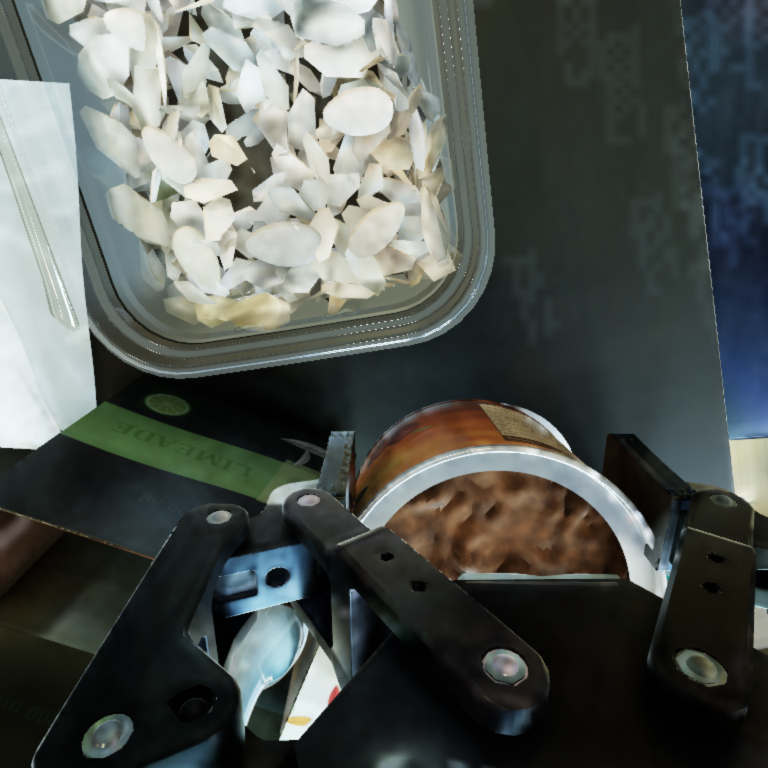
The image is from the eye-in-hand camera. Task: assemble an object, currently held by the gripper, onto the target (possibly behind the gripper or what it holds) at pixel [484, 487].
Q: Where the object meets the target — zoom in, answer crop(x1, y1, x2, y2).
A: crop(280, 280, 700, 700)
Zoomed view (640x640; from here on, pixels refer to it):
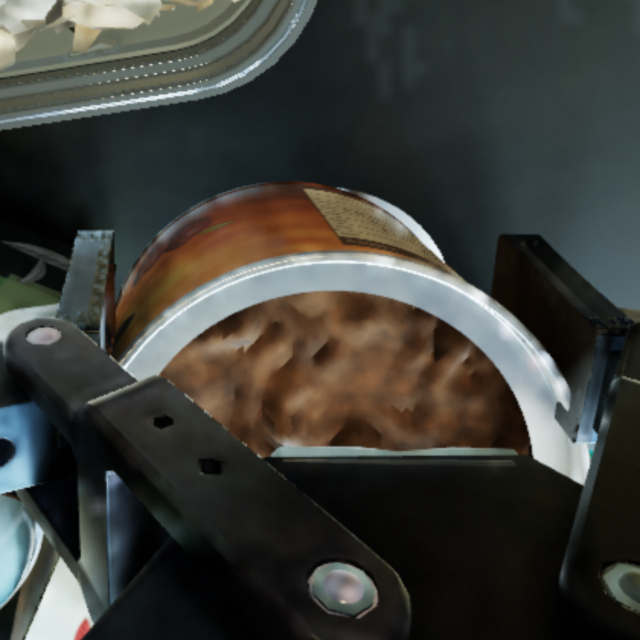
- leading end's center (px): (282, 351)
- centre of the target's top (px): (311, 316)
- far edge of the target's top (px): (340, 427)
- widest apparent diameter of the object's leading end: 349 px
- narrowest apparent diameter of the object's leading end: 326 px
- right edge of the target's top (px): (452, 283)
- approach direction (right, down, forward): [0.02, -0.34, 0.94]
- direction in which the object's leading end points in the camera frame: [0.02, -0.17, 0.98]
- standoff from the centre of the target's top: 0.0125 m
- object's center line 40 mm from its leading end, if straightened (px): (308, 467)

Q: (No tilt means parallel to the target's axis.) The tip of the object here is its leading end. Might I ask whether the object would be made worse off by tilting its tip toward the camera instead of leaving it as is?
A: No

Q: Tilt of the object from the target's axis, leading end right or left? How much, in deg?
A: left, 3°

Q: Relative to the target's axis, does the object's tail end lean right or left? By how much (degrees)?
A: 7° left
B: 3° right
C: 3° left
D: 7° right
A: B
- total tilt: 10°
